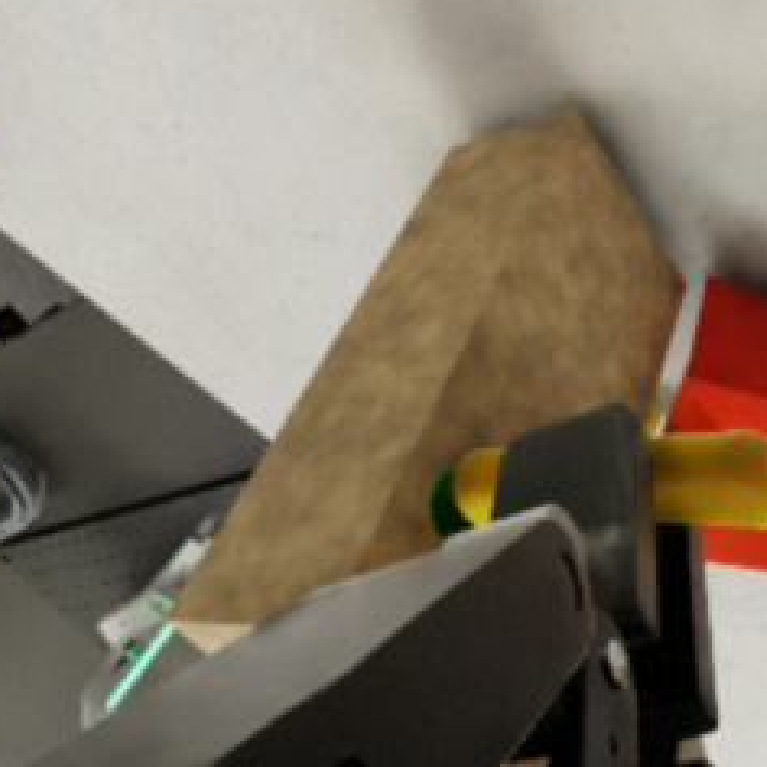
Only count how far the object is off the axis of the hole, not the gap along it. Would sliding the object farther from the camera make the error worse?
Yes
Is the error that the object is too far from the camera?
Yes
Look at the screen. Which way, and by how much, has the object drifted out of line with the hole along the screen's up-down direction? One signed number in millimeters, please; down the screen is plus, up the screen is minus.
-3.3 mm
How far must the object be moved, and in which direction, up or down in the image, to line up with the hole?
3.3 mm down
